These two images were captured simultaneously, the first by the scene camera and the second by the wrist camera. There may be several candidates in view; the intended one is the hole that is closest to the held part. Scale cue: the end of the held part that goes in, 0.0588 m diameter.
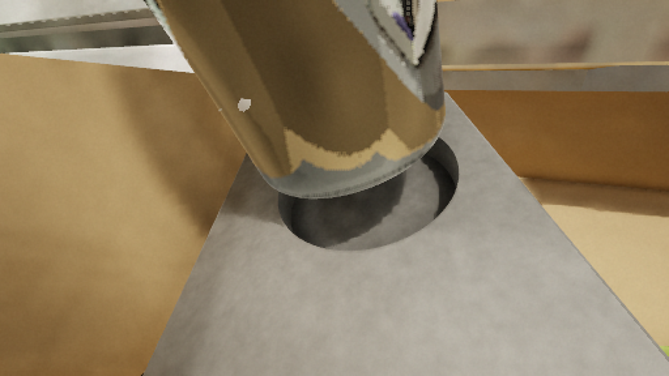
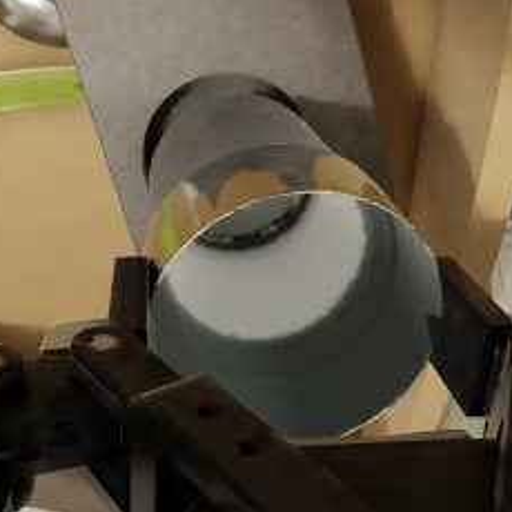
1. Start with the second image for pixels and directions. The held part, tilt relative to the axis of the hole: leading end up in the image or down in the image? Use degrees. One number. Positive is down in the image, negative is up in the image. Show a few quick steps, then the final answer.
Leading end at (234, 172)
50 mm back along its center line: (261, 238)
If it were straight, that would be at (242, 215)
The difference has a component of 23.3 px down in the image
At about 3.51 px/mm, that's 23.3 / 3.51 = 6.6 mm
Its rear end leans asin(6.6 / 50) = 8° that way, so its leading end points up in the image
=> -8
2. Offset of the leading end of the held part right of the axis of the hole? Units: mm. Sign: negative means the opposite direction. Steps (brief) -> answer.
Leading end at (234, 172), hole at (228, 159)
Gap along the axis ≈ 6.3 mm
Pushed straight in, it lands at (233, 168)
Its miss has a component of 5.8 px right
Scale that way ≈ 2.88 px/mm
Offset = 5.8 / 2.88 = 2.0 mm
=> 2.0
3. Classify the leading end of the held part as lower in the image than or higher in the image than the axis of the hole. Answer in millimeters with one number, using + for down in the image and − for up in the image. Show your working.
Leading end at (234, 172), hole at (228, 159)
Gap along the axis ≈ 6.3 mm
Pushed straight in, it lands at (233, 168)
Its miss has a component of 9.5 px down in the image
Scale that way ≈ 2.82 px/mm
Offset = 9.5 / 2.82 = 3.4 mm
=> 3.4
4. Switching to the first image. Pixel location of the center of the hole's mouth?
(359, 172)
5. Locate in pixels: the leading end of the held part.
(352, 152)
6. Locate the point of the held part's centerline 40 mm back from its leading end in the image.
(304, 14)
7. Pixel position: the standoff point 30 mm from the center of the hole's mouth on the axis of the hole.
(334, 86)
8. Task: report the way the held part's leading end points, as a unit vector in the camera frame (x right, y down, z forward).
[0.34, 0.78, 0.52]
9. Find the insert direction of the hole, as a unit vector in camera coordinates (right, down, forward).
[0.29, 0.70, 0.66]
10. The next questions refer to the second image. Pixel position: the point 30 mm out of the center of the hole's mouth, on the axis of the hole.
(232, 179)
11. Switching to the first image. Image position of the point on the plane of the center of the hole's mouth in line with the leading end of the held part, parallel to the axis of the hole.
(356, 166)
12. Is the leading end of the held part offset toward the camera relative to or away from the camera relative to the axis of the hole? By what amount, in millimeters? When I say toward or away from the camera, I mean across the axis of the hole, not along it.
away, 3.9 mm
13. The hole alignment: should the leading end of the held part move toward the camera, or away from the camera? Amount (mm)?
toward, 3.9 mm
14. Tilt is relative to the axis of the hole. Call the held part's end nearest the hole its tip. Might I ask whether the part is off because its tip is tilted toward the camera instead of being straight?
Yes
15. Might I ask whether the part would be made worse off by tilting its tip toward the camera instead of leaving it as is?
Yes
